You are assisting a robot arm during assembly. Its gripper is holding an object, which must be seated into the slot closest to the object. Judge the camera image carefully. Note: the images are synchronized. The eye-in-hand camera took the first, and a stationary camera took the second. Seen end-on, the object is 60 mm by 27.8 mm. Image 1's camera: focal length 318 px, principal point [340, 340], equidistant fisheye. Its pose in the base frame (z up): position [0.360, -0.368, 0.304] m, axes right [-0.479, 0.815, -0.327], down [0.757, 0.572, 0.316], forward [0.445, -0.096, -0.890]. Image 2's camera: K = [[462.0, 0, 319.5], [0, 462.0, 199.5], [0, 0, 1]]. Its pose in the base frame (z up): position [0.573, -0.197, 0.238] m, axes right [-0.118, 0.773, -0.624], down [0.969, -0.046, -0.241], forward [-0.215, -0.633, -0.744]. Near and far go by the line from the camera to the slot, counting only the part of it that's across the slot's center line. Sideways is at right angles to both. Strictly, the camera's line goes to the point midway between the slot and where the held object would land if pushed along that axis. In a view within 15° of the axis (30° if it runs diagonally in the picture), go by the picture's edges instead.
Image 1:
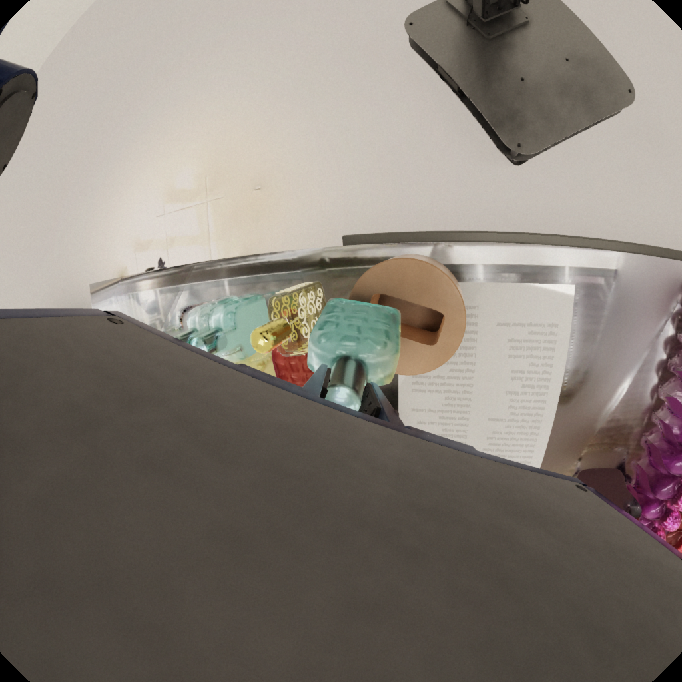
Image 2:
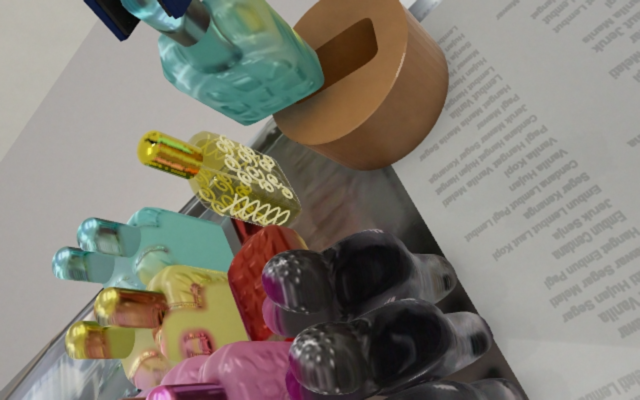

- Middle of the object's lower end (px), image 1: [362, 316]
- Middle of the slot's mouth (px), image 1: [404, 319]
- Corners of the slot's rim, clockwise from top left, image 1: [373, 290], [447, 313], [435, 348], [364, 325]
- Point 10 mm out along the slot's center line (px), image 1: [403, 322]
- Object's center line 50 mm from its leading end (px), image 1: [354, 348]
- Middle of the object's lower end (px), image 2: [279, 90]
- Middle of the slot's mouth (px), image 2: [330, 62]
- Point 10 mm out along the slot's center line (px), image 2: [319, 54]
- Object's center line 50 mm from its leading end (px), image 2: [228, 52]
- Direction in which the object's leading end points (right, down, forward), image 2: [0.44, 0.18, 0.88]
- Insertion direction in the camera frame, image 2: [0.62, 0.24, 0.74]
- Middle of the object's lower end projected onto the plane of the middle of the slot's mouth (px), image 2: [290, 96]
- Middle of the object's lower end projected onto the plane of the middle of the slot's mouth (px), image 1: [365, 314]
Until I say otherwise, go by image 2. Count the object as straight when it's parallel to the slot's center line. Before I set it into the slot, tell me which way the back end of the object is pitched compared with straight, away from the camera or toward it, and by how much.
Toward the camera by 13°
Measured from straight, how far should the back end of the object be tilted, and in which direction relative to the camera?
13°, away from the camera
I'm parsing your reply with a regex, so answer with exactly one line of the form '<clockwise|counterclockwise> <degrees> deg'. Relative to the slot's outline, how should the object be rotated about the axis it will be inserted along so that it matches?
clockwise 4 deg
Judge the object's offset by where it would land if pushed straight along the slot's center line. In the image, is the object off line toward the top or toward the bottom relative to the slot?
Toward the bottom
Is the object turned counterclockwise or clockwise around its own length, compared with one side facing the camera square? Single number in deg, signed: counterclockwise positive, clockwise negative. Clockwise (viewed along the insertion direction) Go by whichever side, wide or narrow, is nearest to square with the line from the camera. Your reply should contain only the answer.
-32
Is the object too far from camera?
Yes
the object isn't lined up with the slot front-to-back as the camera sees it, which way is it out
back, away from the camera
